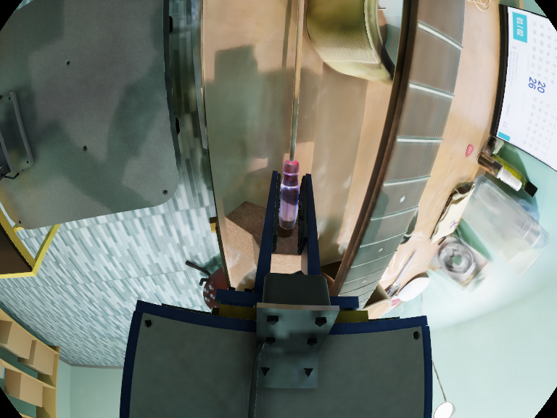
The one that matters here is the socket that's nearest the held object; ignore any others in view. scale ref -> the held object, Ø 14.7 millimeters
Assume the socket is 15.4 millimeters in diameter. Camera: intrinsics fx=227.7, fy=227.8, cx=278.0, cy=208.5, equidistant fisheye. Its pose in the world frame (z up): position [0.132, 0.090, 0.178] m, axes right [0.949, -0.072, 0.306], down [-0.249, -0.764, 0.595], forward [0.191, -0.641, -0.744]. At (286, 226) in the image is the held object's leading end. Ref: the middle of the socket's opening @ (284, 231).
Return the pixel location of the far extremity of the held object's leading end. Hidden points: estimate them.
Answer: (287, 222)
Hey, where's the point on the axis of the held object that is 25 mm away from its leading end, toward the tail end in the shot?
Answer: (289, 199)
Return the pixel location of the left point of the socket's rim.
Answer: (274, 230)
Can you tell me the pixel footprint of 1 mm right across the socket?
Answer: 1.2
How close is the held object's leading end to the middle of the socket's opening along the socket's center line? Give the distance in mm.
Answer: 0.7 mm
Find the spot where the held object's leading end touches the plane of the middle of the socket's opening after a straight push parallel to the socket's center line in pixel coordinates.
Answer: (286, 226)
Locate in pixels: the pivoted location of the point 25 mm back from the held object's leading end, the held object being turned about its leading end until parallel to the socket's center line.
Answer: (288, 202)
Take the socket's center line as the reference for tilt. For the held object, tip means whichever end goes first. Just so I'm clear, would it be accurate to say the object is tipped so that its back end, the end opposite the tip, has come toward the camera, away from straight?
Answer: No
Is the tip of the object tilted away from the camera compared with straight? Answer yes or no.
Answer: no
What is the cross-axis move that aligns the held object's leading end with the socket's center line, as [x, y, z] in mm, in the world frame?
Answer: [-4.1, 0.4, 4.4]
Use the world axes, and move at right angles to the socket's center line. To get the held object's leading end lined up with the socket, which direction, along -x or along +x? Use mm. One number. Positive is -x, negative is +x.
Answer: 4.1
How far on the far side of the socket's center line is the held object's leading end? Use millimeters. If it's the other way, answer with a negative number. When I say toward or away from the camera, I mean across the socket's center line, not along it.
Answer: 5.6
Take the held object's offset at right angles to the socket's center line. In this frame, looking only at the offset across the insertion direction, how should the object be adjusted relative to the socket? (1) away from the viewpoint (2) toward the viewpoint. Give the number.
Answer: 2
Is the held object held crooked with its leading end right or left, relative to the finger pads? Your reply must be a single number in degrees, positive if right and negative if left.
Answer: 2
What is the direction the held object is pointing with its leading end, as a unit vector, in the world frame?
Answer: [-0.16, -0.98, 0.12]
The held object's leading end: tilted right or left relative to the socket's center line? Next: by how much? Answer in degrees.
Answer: 1° left
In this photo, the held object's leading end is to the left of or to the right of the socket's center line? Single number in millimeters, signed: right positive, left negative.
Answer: 2.2
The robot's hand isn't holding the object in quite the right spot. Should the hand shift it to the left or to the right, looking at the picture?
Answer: It should shift it to the left.
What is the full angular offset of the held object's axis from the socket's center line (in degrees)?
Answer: 8
